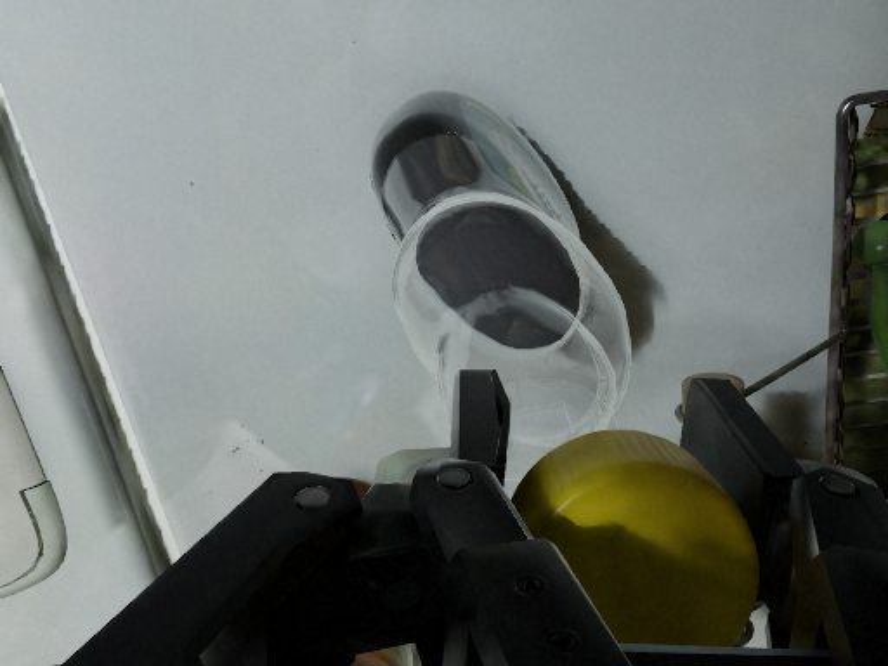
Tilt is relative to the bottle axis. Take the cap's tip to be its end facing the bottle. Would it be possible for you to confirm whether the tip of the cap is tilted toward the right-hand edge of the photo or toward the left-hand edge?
It is tilted toward the left-hand edge.
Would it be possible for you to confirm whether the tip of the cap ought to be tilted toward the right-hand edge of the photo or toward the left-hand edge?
It ought to be tilted toward the right-hand edge.
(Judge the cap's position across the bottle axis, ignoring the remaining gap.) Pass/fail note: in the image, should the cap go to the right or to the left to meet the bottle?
To the left
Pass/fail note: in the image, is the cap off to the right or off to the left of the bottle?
Off to the right
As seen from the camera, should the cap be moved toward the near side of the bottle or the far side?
far
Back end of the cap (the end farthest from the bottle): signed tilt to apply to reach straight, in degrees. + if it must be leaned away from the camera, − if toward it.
13°
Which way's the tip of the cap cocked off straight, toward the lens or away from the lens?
Away
